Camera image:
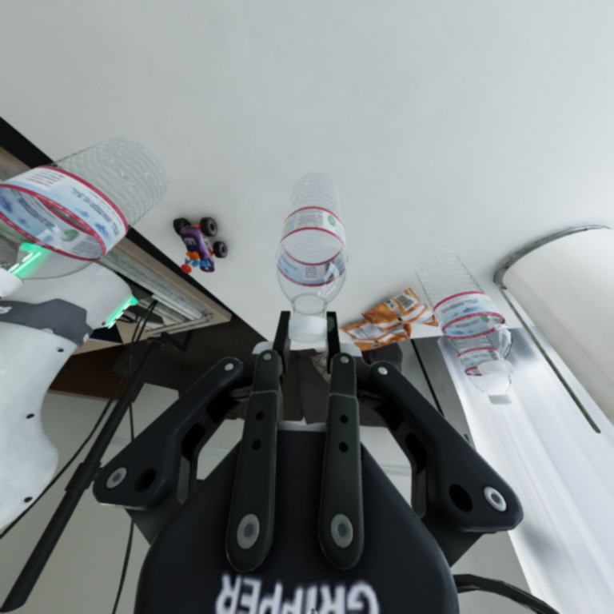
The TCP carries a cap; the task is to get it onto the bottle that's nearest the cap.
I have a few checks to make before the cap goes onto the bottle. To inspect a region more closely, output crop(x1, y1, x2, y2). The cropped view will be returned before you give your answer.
crop(250, 270, 350, 370)
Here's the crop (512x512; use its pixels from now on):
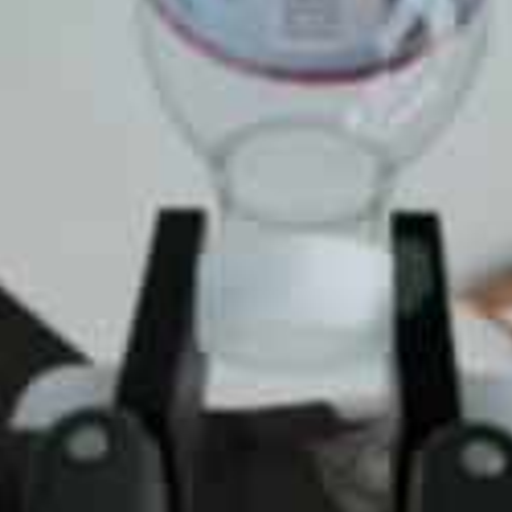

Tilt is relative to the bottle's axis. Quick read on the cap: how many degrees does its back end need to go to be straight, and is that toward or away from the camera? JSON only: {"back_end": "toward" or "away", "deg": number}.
{"back_end": "toward", "deg": 11}

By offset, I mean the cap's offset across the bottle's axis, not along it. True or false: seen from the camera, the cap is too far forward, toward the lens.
False

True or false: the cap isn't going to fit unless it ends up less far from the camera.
True

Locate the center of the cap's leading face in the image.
(297, 269)

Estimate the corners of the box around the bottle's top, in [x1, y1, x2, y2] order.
[218, 193, 379, 280]

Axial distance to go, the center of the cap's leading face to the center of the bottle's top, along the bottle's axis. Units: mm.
3.3 mm

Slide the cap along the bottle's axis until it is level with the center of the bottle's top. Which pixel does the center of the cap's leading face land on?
(298, 249)

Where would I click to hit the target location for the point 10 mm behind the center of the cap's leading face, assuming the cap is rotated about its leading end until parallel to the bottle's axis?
(294, 334)
